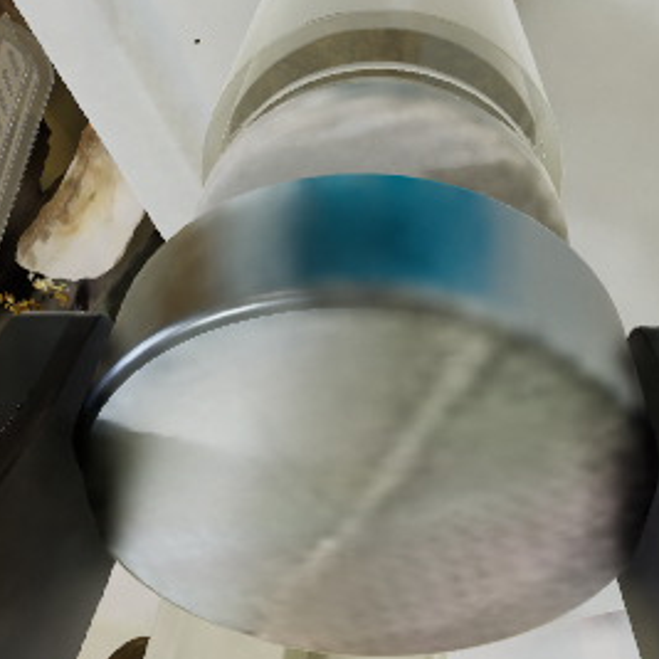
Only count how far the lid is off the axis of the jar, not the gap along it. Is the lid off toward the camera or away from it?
away
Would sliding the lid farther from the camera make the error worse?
Yes
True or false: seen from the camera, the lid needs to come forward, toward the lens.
True
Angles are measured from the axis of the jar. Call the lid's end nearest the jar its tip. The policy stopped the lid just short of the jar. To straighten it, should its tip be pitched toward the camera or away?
Its tip should be pitched away from the camera.
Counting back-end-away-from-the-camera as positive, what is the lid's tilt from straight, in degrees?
4 degrees
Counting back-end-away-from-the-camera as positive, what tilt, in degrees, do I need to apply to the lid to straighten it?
-4 degrees
